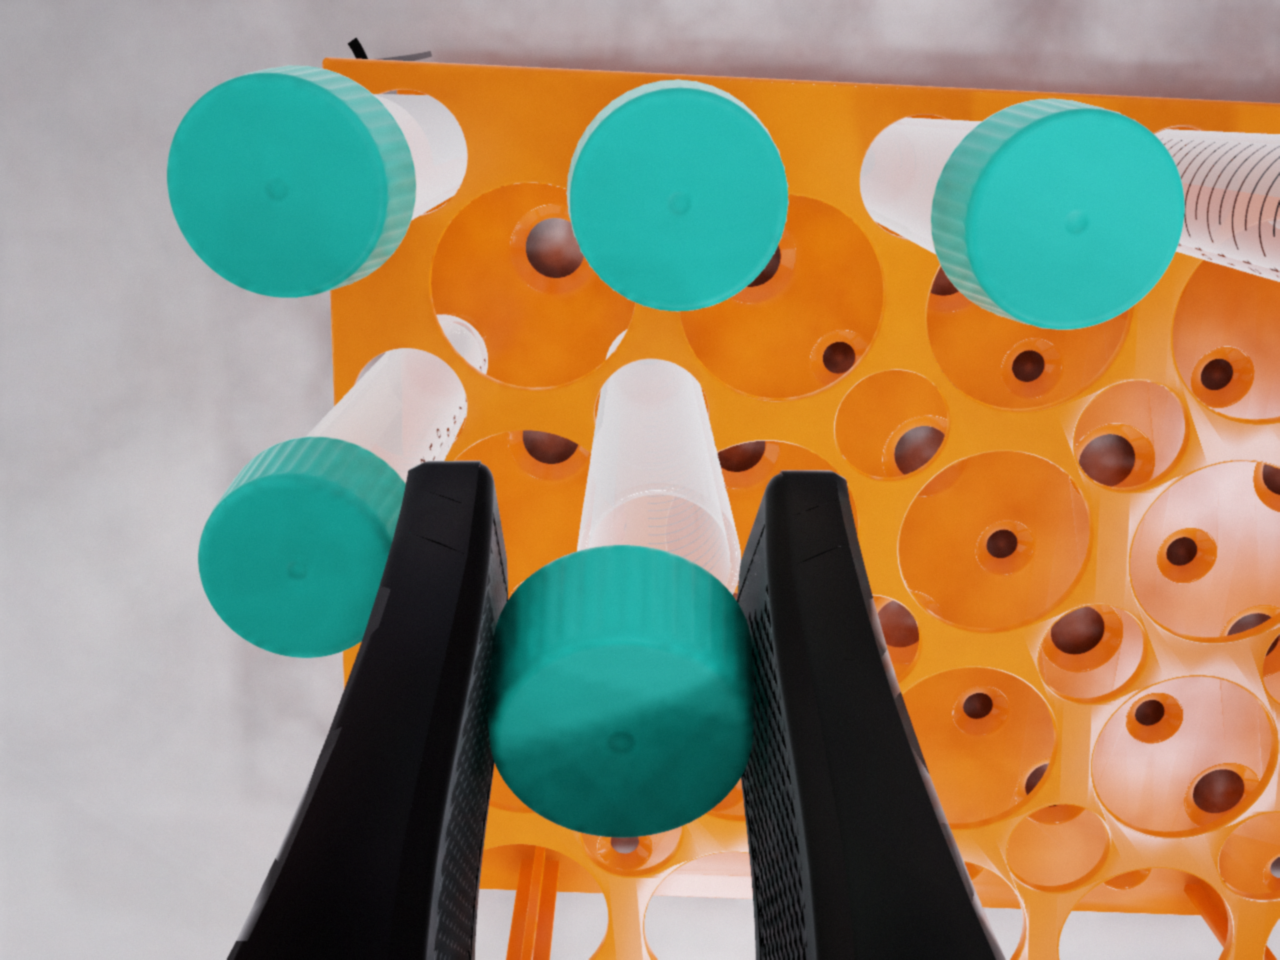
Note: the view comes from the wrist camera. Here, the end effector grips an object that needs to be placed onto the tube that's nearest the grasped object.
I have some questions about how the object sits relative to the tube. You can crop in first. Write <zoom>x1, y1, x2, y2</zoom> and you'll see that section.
<zoom>430, 410, 890, 870</zoom>
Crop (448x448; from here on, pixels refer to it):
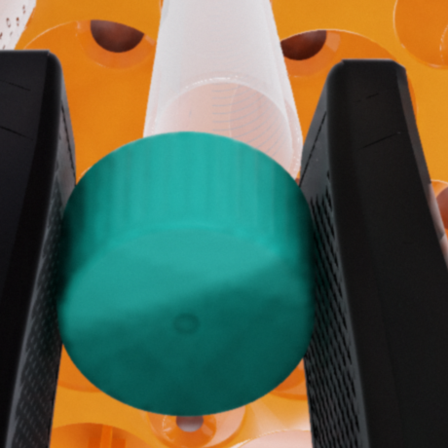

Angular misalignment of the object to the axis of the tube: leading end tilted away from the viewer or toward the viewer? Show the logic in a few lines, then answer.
If it were straight, the object would be seen about 26° from end-on
It's seen about 37° from end-on
Its tail end leans 37 - 26 = 11° away from the viewer, so its leading end points toward the viewer
So: toward

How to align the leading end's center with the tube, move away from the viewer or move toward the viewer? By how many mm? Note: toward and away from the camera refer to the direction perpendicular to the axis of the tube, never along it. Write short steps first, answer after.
Leading end at (187, 236), tube at (222, 148)
Gap along the axis ≈ 21.1 mm
Pushed straight on, it lands at (190, 144)
Its miss has a component of 4.1 px toward the viewer
Scale that way ≈ 9.09 px/mm
Offset = 4.1 / 9.09 = 0.5 mm
So: 0.5 mm away
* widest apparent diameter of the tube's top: 160 px
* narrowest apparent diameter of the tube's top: 148 px
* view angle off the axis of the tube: 22 degrees
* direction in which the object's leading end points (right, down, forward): [0.00, -0.48, 0.88]
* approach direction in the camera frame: [0.00, -0.31, 0.95]
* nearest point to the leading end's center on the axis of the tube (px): (226, 241)
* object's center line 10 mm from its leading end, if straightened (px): (185, 294)
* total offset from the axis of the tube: 3.4 mm
